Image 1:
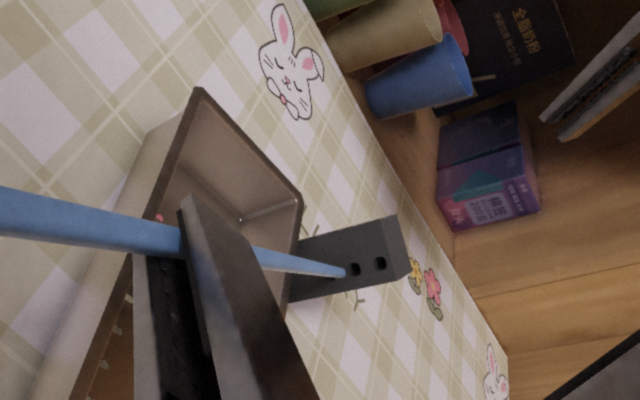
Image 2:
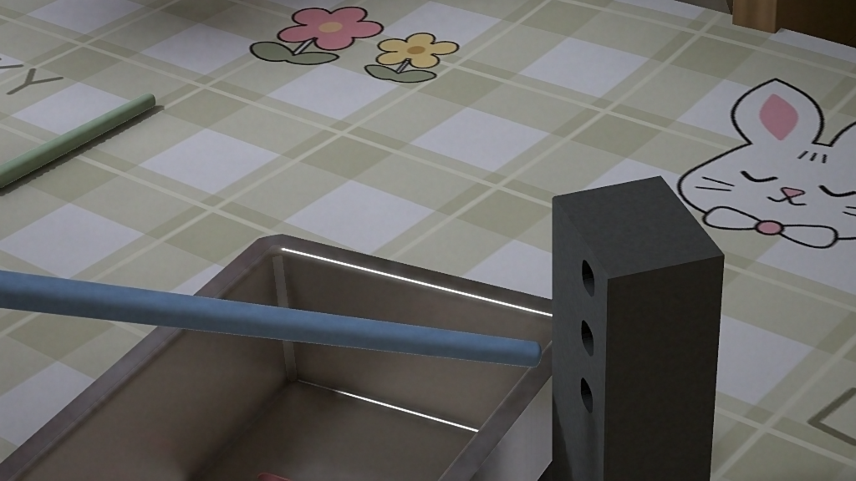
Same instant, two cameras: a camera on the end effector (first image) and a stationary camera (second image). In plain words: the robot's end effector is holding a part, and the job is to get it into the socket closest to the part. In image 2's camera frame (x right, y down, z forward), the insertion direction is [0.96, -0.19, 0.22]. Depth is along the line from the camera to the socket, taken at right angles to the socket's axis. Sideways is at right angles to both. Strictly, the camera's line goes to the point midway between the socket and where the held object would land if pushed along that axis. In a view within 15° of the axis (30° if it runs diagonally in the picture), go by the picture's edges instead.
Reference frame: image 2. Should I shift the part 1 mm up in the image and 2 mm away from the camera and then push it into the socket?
No. That move goes the wrong way. Swing the part's rear end 19° down in the image, pivoting on its leading end. Shift the part 1 mm up in the image and 2 mm toward the camera. Then guide it straight in.
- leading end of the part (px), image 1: (341, 273)
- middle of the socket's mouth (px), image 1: (354, 269)
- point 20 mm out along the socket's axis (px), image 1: (337, 277)
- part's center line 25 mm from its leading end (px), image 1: (328, 270)
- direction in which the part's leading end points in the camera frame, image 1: [0.29, 0.16, 0.94]
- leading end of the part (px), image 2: (540, 355)
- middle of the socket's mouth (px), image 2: (587, 338)
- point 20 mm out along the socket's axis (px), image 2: (495, 358)
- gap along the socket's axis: 10 mm
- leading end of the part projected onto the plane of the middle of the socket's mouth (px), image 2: (586, 345)
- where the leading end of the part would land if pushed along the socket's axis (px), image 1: (349, 269)
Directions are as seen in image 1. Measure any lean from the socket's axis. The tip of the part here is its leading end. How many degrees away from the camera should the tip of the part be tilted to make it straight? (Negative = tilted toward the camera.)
-16°
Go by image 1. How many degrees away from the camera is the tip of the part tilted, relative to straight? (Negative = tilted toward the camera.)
16°
